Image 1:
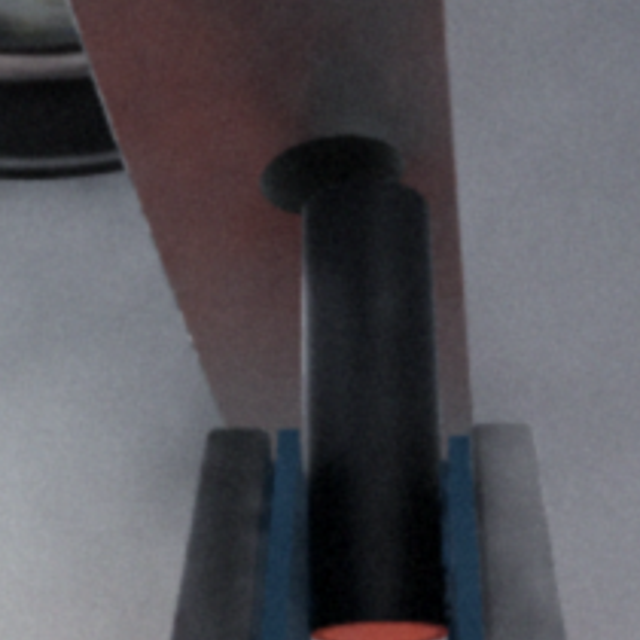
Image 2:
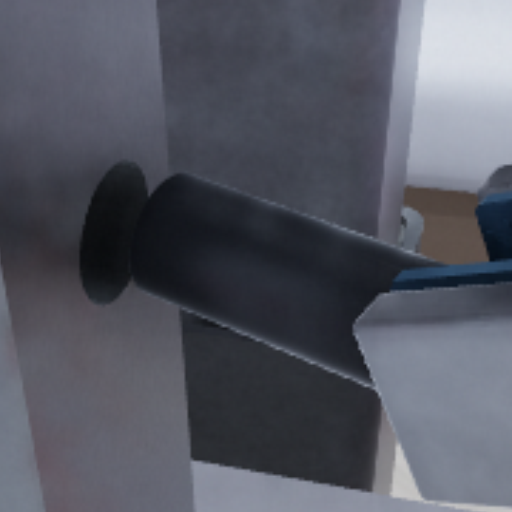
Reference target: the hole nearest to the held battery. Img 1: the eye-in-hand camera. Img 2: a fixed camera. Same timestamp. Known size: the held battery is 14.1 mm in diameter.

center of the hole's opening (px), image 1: (332, 177)
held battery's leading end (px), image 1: (365, 196)
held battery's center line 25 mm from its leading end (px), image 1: (372, 403)
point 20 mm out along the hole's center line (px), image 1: (360, 330)
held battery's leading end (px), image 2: (152, 227)
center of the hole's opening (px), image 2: (115, 233)
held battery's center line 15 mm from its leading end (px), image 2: (269, 272)
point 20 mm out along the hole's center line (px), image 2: (286, 269)
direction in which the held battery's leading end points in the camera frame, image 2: [-0.79, -0.36, 0.50]
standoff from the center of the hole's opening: 3 mm
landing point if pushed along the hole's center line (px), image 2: (129, 222)
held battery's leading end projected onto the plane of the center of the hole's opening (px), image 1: (361, 175)
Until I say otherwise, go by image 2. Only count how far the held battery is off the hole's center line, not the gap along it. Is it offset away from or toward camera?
Away
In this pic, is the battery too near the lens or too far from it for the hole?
Too far
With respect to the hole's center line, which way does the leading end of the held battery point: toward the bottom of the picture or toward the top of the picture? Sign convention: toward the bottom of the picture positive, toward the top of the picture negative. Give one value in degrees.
-8
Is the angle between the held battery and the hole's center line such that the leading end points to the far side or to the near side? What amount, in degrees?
4° to the far side
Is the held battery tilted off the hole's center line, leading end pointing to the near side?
no
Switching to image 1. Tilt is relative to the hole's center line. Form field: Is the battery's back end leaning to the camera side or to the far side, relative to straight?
The back end leans 4° to the far side.
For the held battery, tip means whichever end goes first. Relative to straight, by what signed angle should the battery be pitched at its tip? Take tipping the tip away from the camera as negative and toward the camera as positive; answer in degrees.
-4°
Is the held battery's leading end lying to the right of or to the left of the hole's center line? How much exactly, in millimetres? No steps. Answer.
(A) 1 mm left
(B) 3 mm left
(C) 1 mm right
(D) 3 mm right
D
